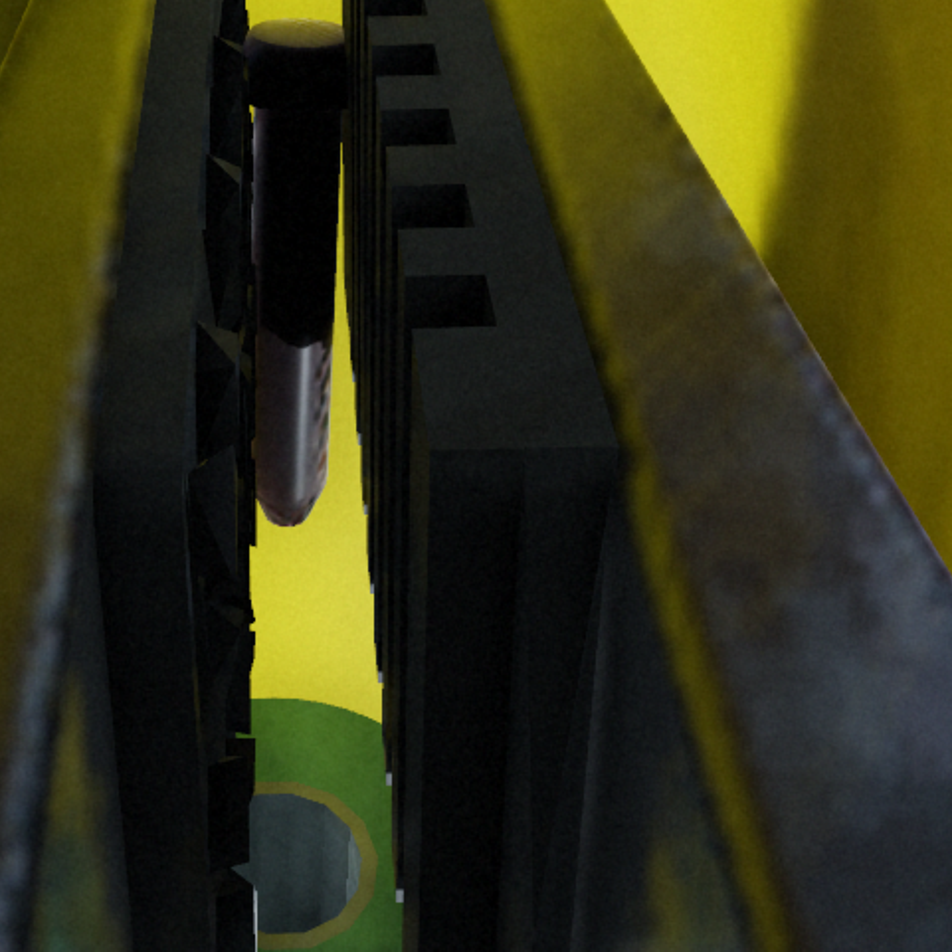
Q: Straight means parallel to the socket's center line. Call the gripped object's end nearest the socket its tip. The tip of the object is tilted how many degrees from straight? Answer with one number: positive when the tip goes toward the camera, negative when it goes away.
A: +5.8°

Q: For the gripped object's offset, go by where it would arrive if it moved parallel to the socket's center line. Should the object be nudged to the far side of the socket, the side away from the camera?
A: No

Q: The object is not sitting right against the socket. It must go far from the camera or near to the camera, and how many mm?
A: Near to the camera, by 7 mm.

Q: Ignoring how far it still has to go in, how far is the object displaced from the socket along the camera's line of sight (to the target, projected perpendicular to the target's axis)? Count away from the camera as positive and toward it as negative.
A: +7 mm
